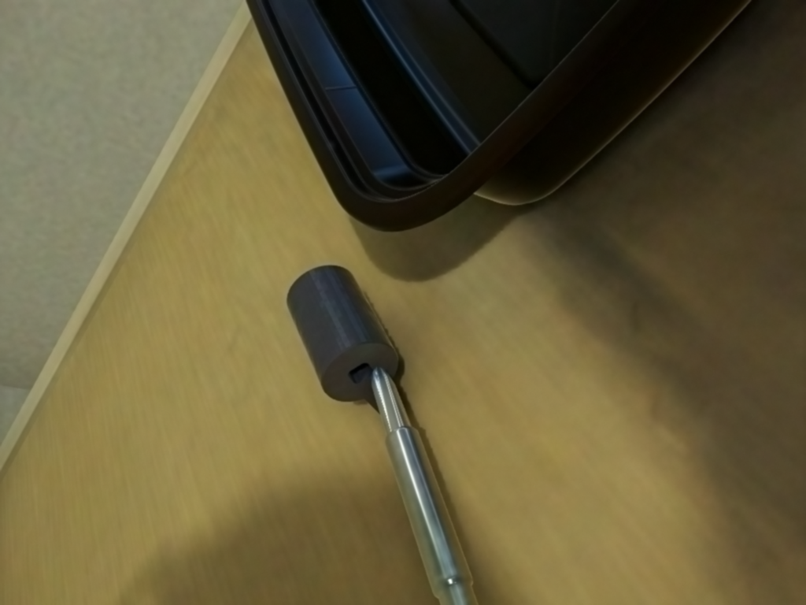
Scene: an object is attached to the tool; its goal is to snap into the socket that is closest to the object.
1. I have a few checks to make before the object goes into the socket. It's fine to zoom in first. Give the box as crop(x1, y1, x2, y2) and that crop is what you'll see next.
crop(320, 280, 500, 460)
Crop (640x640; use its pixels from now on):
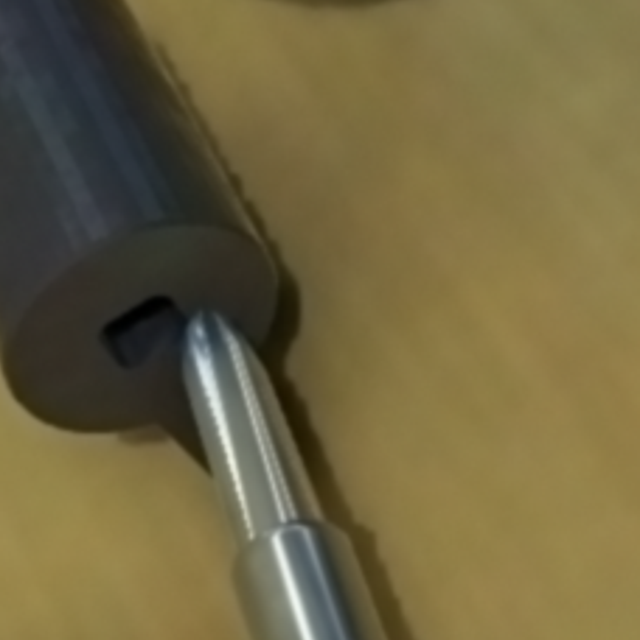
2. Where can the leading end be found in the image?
(202, 310)
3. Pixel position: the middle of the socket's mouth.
(144, 332)
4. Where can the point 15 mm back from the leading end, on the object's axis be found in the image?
(260, 478)
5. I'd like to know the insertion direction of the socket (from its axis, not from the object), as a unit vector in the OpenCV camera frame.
[-0.38, -0.62, 0.68]
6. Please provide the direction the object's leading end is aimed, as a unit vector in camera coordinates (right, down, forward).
[-0.27, -0.65, 0.71]
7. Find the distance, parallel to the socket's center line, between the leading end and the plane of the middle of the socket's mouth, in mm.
3 mm
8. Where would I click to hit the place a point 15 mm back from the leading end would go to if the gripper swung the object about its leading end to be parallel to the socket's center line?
(286, 471)
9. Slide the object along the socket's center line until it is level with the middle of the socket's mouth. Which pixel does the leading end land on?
(189, 285)
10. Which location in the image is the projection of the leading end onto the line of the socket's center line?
(157, 358)
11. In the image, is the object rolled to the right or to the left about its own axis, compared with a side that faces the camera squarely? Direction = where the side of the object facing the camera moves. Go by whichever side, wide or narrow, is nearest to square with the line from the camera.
left
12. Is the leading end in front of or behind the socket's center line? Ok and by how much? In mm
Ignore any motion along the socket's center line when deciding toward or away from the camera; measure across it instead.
2 mm in front
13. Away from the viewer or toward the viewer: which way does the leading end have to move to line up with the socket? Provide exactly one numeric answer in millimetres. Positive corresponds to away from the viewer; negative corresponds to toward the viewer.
2
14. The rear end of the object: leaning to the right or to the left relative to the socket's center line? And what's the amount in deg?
6° left
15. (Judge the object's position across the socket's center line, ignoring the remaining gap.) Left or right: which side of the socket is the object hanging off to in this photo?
right
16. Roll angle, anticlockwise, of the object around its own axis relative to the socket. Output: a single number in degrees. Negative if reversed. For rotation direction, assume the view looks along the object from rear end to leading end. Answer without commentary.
4
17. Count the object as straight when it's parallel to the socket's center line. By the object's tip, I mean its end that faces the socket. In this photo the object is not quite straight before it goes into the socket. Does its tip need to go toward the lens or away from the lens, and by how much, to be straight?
Toward the lens, 2°
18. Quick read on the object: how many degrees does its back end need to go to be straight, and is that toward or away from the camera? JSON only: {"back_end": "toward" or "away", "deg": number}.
{"back_end": "away", "deg": 2}
